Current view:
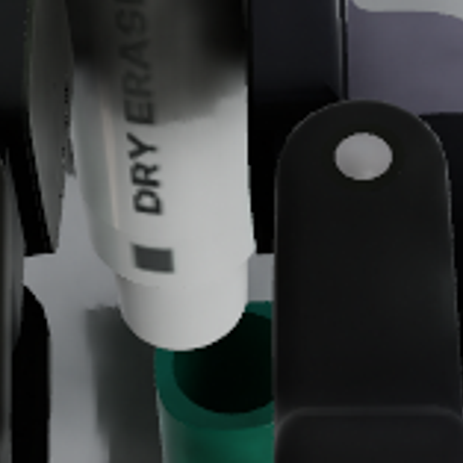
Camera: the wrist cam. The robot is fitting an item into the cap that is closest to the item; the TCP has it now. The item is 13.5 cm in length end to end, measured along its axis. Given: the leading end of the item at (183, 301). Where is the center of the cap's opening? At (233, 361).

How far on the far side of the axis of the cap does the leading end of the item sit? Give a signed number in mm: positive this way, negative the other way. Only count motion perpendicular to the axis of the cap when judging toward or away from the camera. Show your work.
Leading end at (183, 301), cap at (233, 361)
Gap along the axis ≈ 23.4 mm
Pushed straight in, it lands at (193, 426)
Its miss has a component of 60.9 px to the near side
Scale that way ≈ 7.49 px/mm
Offset = 60.9 / 7.49 = 8.1 mm
=> -8.1
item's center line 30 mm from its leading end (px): (169, 107)
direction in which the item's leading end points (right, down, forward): [-0.03, 0.73, 0.68]
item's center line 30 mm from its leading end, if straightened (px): (169, 108)
